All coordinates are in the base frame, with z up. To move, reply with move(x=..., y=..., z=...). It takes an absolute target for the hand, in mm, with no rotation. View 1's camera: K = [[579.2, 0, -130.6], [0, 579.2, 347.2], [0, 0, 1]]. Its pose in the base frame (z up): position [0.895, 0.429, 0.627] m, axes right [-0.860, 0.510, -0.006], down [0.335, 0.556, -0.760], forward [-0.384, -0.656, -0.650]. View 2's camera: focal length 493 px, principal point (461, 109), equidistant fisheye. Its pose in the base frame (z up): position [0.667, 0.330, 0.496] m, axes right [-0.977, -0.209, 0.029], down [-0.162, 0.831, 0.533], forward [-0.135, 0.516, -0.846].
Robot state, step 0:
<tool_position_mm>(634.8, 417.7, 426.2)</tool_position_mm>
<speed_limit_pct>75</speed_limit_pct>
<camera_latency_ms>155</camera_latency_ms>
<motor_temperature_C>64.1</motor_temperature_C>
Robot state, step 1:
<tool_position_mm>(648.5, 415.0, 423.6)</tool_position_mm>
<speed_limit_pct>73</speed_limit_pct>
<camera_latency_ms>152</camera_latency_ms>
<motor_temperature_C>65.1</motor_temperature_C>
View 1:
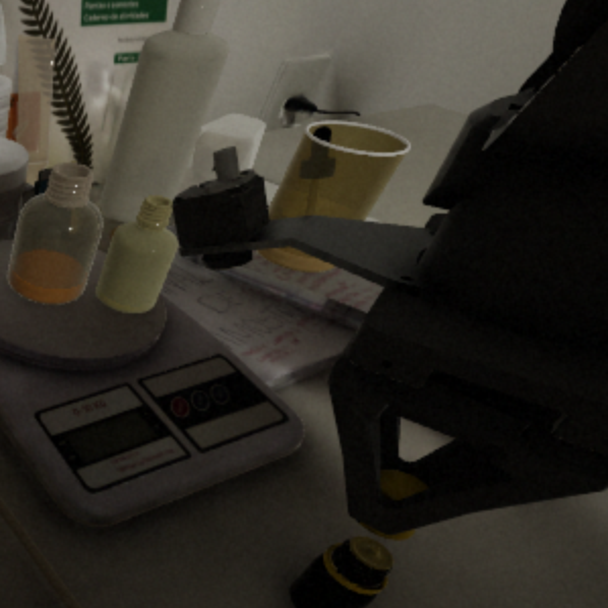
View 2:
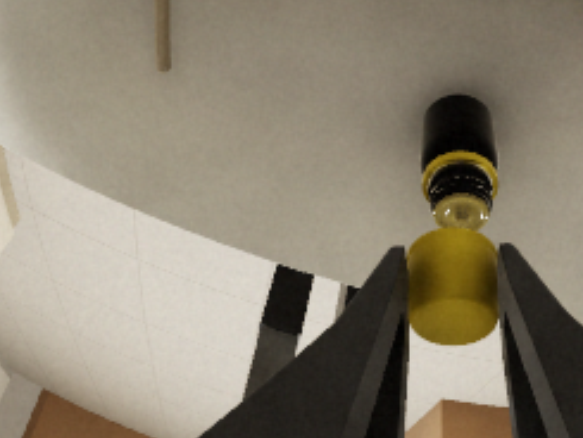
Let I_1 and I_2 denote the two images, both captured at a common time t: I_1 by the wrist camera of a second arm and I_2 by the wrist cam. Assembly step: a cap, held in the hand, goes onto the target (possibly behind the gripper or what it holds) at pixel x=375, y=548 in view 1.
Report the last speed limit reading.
73%
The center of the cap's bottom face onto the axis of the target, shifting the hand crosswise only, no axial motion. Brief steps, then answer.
Now at (648.5, 415.0, 423.6)
Move by (-4.0, 5.9, 0.0)
x: 648.5 - 4.0 = 644.5
y: 415.0 + 5.9 = 420.9
z: 423.6 + 0.0 = 423.6
=> move(x=644.5, y=420.9, z=423.6)
